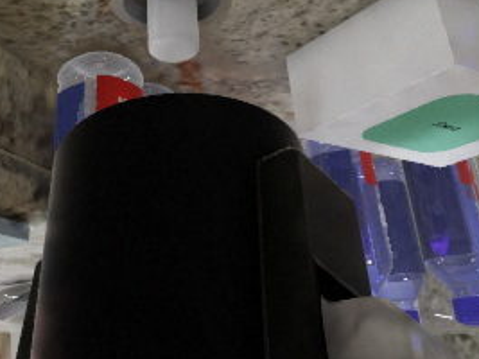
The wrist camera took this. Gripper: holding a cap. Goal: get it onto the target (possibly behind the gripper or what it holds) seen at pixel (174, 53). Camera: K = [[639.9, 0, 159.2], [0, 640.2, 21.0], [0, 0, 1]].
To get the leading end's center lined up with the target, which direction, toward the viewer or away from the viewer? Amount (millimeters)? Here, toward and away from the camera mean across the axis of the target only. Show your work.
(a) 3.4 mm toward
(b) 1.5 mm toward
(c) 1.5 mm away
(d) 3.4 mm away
Leading end at (178, 170), target at (174, 53)
Gap along the axis ≈ 29.0 mm
Pushed straight on, it lands at (173, 46)
Its miss has a component of 6.8 px toward the viewer
Scale that way ≈ 2.02 px/mm
Offset = 6.8 / 2.02 = 3.4 mm
So: d
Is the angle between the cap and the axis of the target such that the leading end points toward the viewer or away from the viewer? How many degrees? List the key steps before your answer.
If it were straight, the cap would be seen about 73° from end-on
It's seen about 58° from end-on
Its back end leans 73 - 58 = 15° toward the viewer, so its leading end points away from the viewer
So: away, 15°
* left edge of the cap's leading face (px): (55, 174)
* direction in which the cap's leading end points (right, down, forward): [-0.01, -0.70, 0.71]
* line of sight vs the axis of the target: 62°
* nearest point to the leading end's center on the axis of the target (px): (180, 174)
